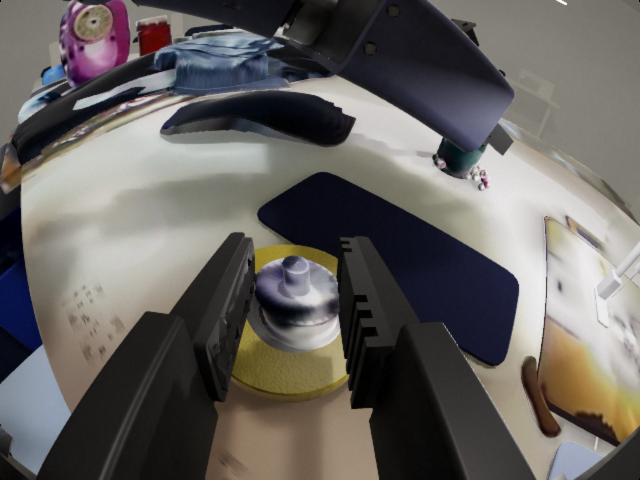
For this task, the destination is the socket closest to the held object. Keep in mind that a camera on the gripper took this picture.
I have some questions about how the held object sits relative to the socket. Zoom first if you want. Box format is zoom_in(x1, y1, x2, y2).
zoom_in(190, 230, 440, 480)
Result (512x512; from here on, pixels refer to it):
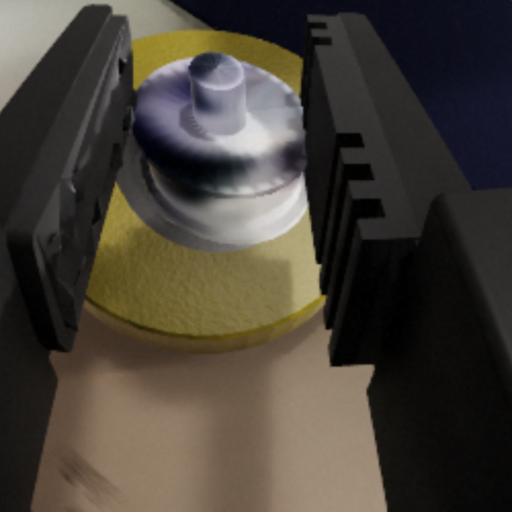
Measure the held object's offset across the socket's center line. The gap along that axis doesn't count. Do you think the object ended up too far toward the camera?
Yes
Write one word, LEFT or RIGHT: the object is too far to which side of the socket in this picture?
RIGHT
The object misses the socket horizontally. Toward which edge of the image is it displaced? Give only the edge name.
right
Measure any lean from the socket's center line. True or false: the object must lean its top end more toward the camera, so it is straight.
True
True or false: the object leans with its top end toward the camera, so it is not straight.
False
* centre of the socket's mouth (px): (202, 159)
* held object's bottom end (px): (224, 169)
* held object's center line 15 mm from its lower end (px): (223, 83)
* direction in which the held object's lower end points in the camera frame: [-0.04, 0.82, 0.57]
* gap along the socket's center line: 23.3 mm
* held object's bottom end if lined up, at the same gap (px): (204, 80)
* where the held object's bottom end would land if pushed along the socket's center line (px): (218, 236)
